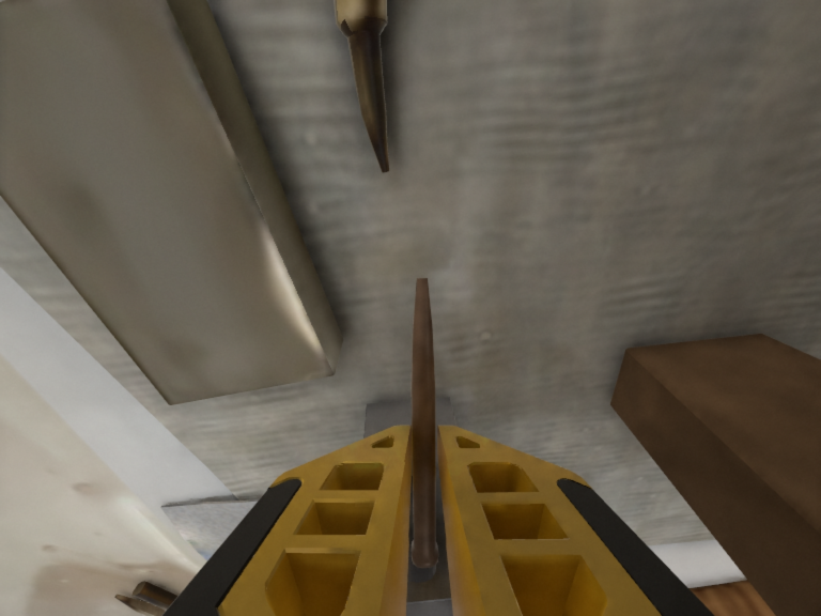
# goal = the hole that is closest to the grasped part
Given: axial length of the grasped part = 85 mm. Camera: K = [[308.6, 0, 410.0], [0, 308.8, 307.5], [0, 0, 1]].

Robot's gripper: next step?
Swing the grasped part's rear end 2.3 degrees to the left and 18.8 degrees nearer to the camera, pivoting on its leading end. Shift the grasped part 1.8 mm to the left. Then slide it straight in.
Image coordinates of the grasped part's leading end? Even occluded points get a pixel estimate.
x=424, y=557
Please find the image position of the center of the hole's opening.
x=419, y=561
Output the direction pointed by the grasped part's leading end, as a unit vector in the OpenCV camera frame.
[0.02, 0.98, 0.18]
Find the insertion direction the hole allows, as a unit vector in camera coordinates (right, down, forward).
[0.05, 0.87, 0.49]
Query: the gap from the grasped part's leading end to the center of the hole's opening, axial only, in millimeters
1.9 mm
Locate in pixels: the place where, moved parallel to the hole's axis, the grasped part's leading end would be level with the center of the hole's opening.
x=424, y=560
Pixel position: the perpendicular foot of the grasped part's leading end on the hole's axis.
x=418, y=558
